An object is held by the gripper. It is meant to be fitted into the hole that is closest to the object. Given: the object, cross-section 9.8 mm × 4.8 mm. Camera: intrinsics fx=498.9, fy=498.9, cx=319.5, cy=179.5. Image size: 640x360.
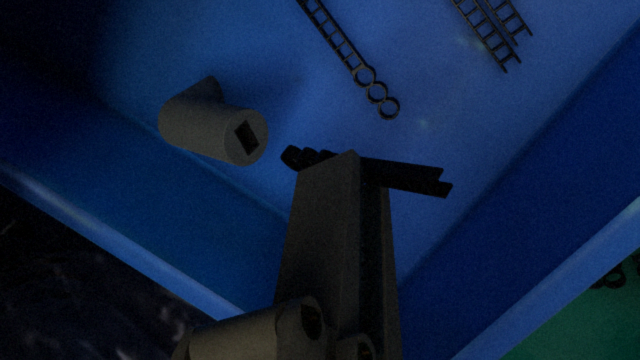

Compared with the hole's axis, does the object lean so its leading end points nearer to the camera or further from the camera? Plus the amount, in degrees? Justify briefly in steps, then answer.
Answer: If it were straight, the object would be seen about 46° from end-on
It's seen about 37° from end-on
Its rear end leans 46 - 37 = 9° nearer to the camera, so its leading end points further from the camera
Final answer: 9° further

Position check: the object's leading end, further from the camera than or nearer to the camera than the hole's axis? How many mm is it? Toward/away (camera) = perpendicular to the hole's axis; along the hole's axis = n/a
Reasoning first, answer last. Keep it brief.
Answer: Leading end at (286, 157), hole at (247, 138)
Gap along the axis ≈ 20.2 mm
Pushed straight in, it lands at (250, 147)
Its miss has a component of 5.9 px further from the camera
Scale that way ≈ 1.94 px/mm
Offset = 5.9 / 1.94 = 3.0 mm
Final answer: 3.0 mm further

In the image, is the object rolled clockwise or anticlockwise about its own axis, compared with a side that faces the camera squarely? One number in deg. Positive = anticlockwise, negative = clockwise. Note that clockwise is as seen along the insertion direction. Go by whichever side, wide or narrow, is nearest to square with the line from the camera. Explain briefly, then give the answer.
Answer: Across its leading end, its midline runs from (283, 162) to (290, 152)
Square to the camera, that would run from (285, 163) to (287, 150)
So it's rolled about 33° clockwise
Final answer: -33

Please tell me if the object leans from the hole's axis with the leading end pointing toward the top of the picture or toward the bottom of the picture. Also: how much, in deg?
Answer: 4° down

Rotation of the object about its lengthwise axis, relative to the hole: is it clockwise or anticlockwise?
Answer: Anticlockwise

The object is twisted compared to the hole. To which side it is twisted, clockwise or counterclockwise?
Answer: Counterclockwise

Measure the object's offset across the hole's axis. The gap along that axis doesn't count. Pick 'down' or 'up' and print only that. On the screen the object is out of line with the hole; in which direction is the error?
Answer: down

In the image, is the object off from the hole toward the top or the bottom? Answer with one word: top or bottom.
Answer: bottom
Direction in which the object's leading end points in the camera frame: [-0.65, -0.13, 0.75]
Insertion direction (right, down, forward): [-0.74, -0.22, 0.63]
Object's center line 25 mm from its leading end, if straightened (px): (339, 171)
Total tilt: 10°
